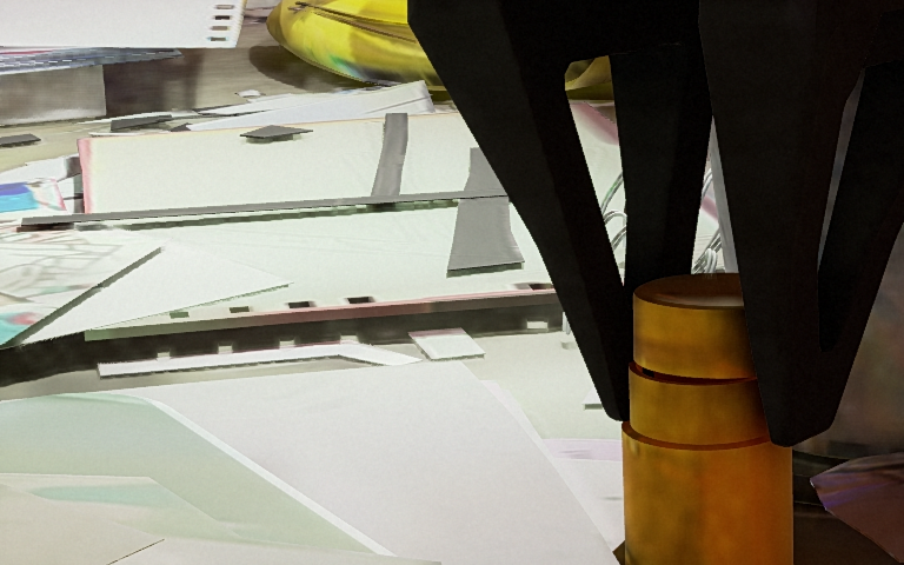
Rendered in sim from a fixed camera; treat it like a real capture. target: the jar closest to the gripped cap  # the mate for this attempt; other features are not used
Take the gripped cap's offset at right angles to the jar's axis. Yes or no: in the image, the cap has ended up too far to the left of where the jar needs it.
No
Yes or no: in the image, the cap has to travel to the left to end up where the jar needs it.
Yes
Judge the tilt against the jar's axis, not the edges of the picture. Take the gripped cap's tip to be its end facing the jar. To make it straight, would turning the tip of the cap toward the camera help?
No
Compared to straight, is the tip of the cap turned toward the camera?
Yes
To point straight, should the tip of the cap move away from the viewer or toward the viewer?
away
